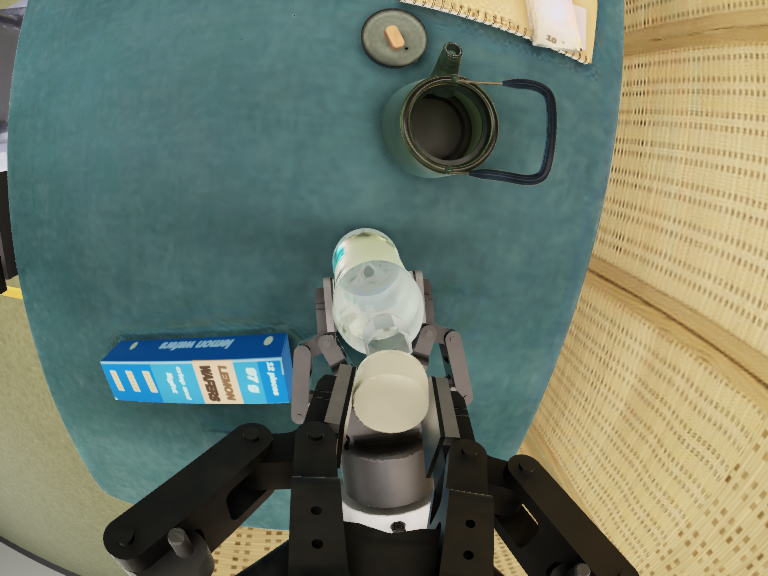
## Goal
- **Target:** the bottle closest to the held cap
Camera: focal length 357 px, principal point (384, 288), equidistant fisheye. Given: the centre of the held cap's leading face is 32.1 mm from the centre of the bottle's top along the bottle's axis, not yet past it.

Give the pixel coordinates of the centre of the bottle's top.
(388, 348)
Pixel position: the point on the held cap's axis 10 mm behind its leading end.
(390, 393)
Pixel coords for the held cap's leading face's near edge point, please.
(383, 349)
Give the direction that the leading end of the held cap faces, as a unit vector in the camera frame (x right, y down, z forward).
[0.04, -0.35, 0.94]
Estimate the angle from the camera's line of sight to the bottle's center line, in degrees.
32
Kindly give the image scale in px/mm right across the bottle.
2.0
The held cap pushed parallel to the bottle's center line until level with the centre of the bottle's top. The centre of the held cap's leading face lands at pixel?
(381, 342)
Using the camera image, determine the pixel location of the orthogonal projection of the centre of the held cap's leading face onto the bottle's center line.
(399, 385)
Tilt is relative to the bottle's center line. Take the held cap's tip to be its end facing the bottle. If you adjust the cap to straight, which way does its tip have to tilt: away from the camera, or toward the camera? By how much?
Toward the camera, 3 degrees
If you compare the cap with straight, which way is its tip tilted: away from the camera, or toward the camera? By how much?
Away from the camera, 3 degrees
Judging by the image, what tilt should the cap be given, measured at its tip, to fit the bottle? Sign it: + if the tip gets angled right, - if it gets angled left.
-9°
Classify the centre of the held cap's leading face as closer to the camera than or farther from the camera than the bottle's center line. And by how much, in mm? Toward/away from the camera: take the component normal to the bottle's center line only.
4.8 mm closer
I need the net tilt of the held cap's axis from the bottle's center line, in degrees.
10
